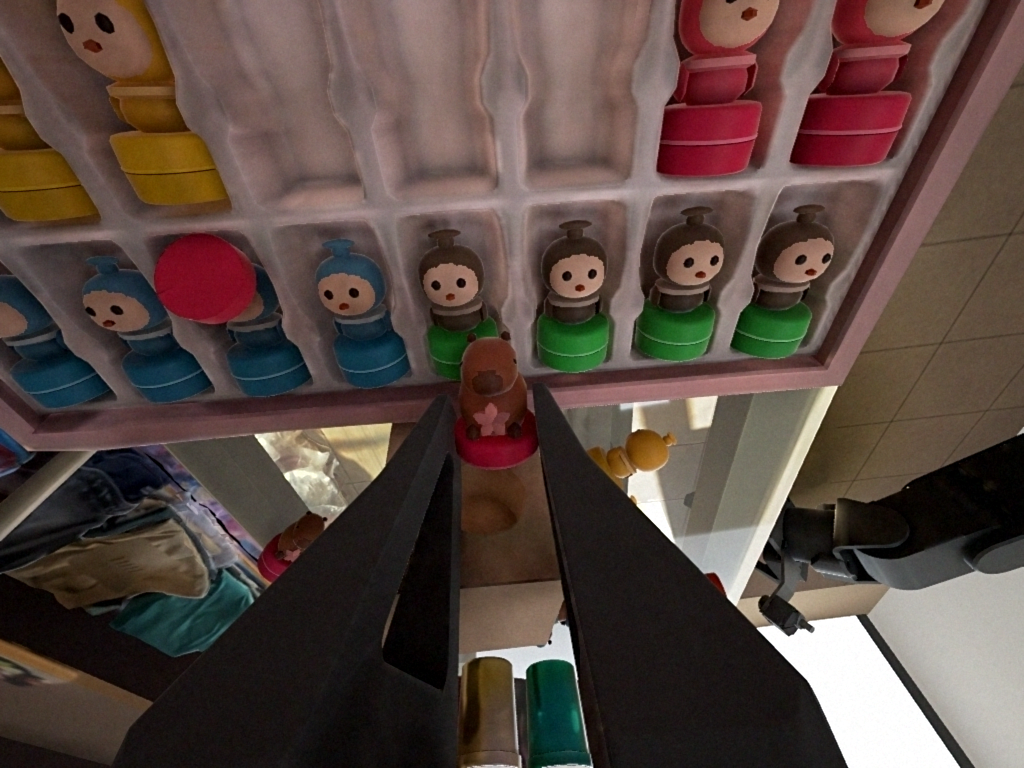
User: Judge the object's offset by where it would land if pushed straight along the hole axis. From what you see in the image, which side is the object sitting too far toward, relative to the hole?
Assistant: The right
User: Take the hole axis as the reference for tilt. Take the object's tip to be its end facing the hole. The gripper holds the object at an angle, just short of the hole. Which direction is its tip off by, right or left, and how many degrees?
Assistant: Right, 9 degrees
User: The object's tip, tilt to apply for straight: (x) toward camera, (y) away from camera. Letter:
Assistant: y
